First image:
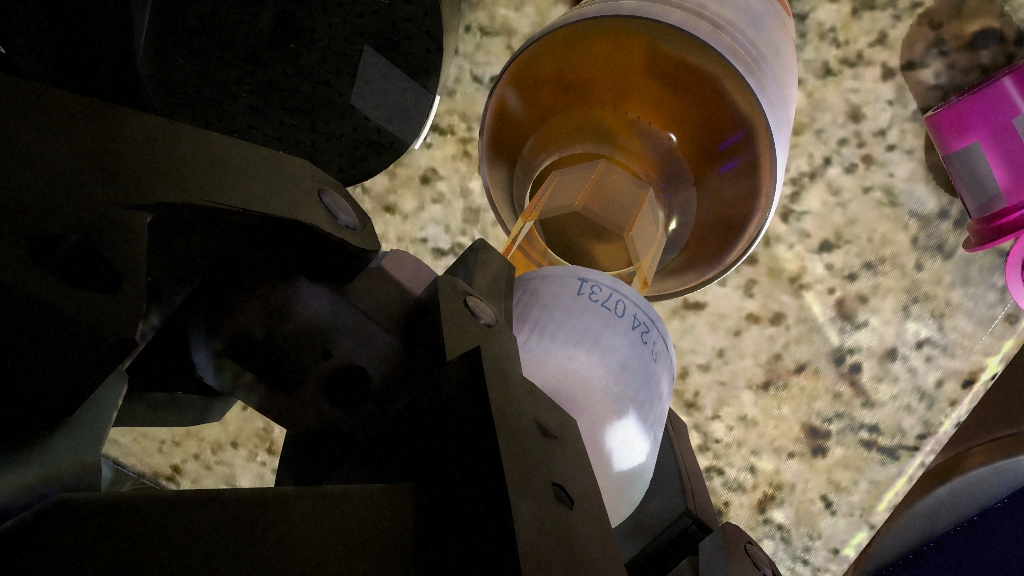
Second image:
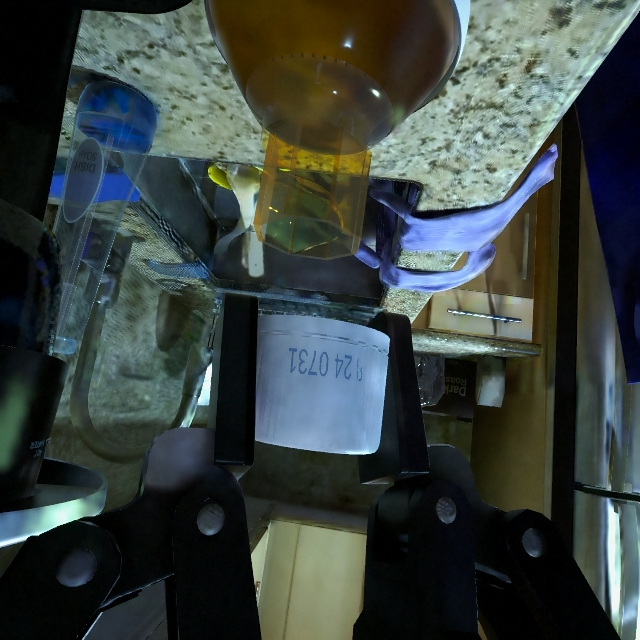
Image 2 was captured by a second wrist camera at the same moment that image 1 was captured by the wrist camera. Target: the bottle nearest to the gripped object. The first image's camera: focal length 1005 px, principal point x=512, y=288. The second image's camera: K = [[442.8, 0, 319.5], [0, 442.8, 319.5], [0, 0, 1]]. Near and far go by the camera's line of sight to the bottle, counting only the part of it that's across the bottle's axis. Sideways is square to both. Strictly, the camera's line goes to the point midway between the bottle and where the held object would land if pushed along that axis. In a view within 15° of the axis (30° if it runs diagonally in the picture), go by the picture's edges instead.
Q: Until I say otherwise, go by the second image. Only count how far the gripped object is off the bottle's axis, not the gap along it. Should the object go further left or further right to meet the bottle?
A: left

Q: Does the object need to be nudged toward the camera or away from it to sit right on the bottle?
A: Toward it

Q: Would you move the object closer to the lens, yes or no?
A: Yes

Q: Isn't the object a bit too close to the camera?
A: No
